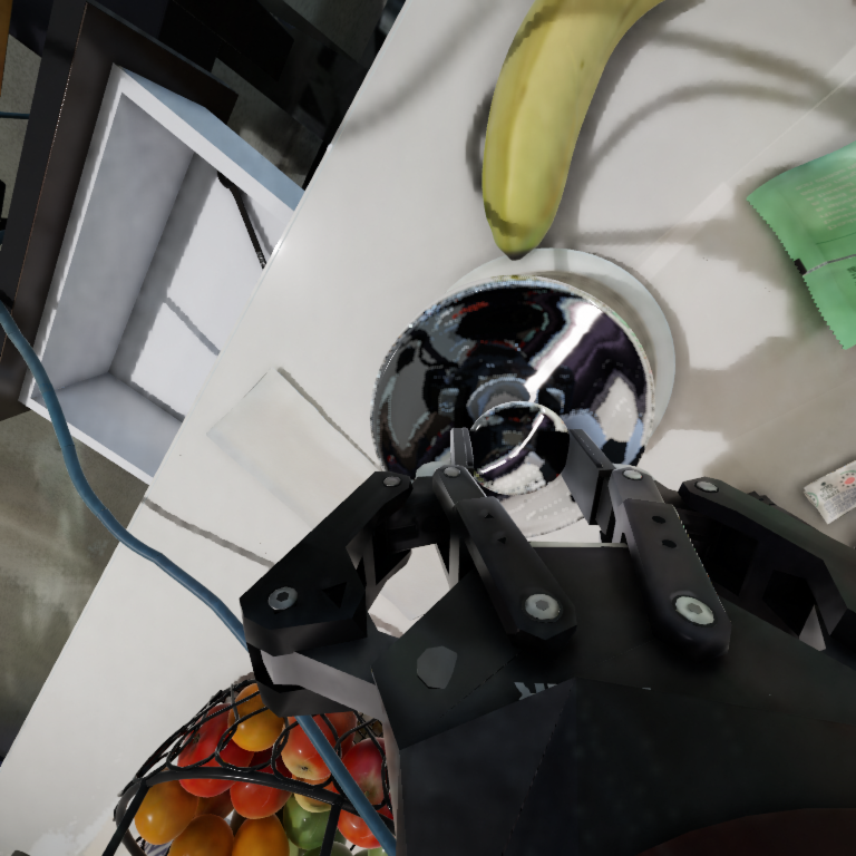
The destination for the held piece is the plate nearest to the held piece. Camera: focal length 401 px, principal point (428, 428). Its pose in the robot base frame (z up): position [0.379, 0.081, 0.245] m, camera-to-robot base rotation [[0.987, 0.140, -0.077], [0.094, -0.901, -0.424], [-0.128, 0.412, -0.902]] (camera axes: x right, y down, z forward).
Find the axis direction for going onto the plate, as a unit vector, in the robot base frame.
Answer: [0.00, 0.00, -1.00]
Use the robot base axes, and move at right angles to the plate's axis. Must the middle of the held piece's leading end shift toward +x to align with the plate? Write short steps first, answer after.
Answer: Move to the right ≈ 18.5 mm, along [0.92, 0.39, 0.00]
Move away from the viewer ≈ 5.1 mm, along [0.39, -0.92, 0.00]
x: 18.5 × 0.92 + 5.1 × 0.39 = 19.0 mm
Answer: Yes
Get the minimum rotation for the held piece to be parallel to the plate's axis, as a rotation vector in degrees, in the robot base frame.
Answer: [1, -5, 0]
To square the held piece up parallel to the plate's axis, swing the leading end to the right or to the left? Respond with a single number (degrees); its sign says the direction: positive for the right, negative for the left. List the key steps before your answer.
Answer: Leading end at (504, 415)
30 mm back along its center line: (514, 442)
If it were straight, that would be at (508, 443)
The difference has a component of 6.0 px to the right
At about 2.39 px/mm, that's 6.0 / 2.39 = 2.5 mm
Its tail end leans asin(2.5 / 30) = 5° that way, so its leading end points to the left
Answer: 5
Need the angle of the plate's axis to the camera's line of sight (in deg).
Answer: 20
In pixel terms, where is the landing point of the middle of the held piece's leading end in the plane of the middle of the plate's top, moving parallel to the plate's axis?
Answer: (501, 388)
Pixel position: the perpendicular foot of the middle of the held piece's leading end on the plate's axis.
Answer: (544, 416)
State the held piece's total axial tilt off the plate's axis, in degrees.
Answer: 5
